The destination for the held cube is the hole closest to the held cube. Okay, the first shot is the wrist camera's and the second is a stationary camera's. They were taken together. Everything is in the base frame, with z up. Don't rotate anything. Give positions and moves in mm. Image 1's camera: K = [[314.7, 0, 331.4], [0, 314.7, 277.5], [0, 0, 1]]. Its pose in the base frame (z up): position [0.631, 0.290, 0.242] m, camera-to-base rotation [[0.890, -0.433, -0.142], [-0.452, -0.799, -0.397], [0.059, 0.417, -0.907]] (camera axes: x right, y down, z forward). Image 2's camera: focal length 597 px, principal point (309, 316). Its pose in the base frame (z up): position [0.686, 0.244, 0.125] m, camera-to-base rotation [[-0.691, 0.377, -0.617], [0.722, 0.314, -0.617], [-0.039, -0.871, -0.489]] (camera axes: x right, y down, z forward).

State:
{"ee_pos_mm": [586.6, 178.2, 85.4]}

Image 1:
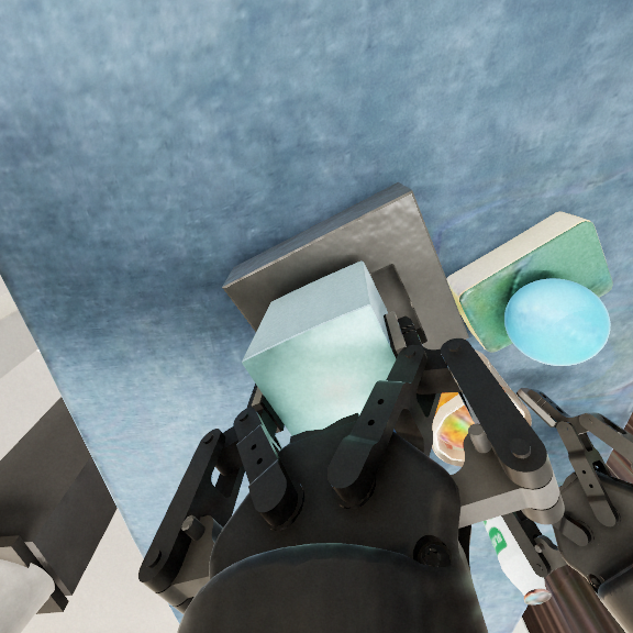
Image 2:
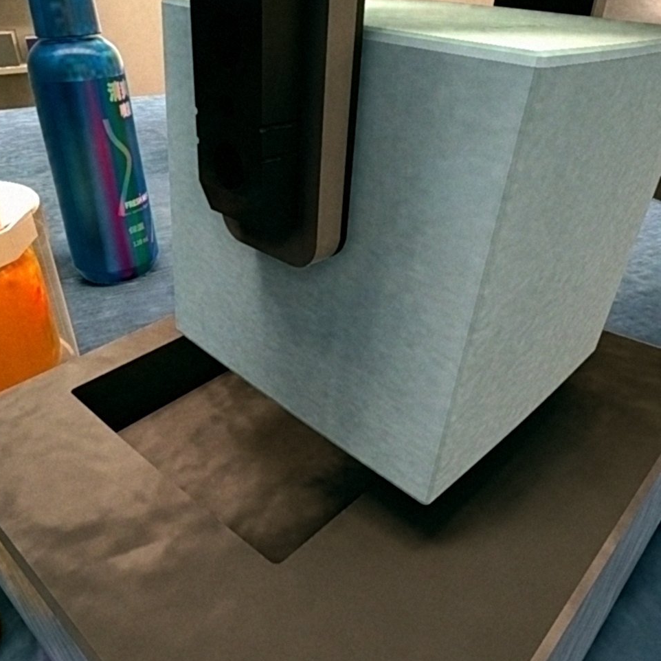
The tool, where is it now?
[586.6, 178.2, 85.4]
